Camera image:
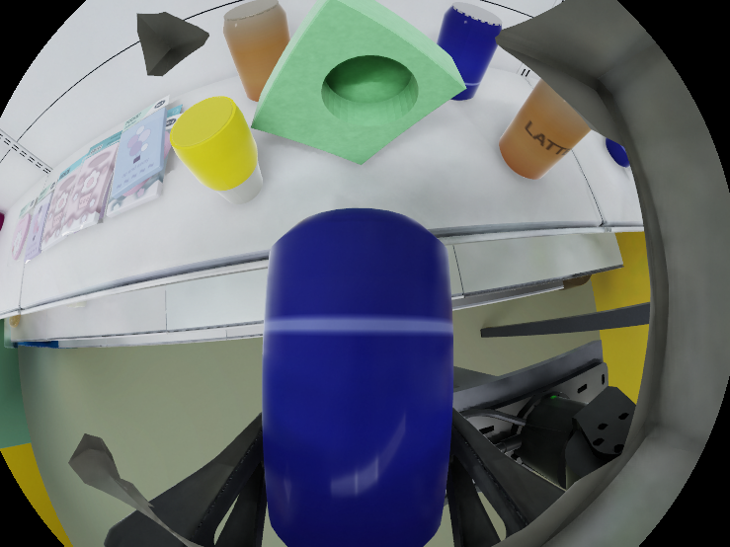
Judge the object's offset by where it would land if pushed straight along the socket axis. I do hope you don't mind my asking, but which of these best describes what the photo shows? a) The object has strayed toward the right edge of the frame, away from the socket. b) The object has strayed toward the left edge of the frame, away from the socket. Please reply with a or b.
b

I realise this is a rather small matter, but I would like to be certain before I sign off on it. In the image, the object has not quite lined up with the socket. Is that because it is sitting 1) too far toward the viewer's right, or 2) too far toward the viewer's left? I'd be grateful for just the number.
2

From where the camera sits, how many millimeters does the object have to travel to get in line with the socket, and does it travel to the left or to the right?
8.8 mm, to the right

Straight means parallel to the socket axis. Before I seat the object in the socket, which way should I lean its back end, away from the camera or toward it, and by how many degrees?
Away from the camera, by 1.9 degrees.

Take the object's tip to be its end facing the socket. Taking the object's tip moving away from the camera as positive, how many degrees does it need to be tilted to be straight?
-1.9°

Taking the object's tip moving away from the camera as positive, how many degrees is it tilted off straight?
1.9°

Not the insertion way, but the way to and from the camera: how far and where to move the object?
26.0 mm farther from the camera

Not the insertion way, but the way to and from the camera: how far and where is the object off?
26.0 mm too close to the camera
